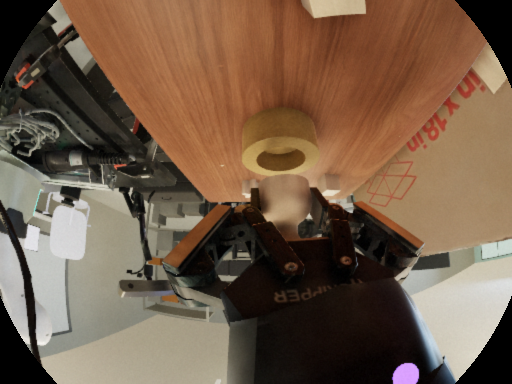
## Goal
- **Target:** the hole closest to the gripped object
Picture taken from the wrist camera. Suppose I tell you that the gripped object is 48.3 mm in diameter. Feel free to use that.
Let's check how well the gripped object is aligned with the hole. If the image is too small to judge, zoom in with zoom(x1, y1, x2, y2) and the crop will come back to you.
zoom(180, 100, 360, 280)
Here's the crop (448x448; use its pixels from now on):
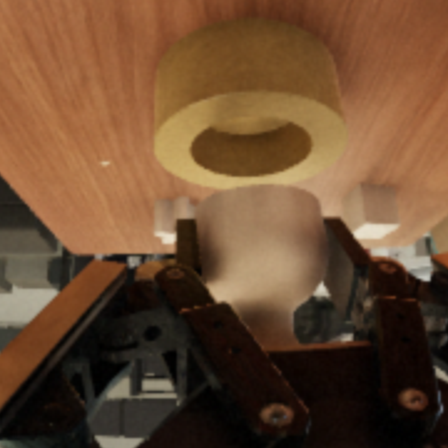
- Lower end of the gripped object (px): [257, 210]
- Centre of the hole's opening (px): [251, 150]
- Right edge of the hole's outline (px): [312, 146]
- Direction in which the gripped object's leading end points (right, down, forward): [-0.01, -0.94, 0.34]
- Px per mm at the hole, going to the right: 2.4
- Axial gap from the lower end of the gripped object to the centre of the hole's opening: 32 mm
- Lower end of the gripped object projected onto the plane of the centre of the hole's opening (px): [252, 134]
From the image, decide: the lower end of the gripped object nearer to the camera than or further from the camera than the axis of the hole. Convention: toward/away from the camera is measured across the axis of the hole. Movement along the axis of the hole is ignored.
Nearer
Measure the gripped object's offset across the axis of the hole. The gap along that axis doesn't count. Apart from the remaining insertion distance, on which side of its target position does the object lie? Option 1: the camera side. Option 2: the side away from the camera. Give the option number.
1
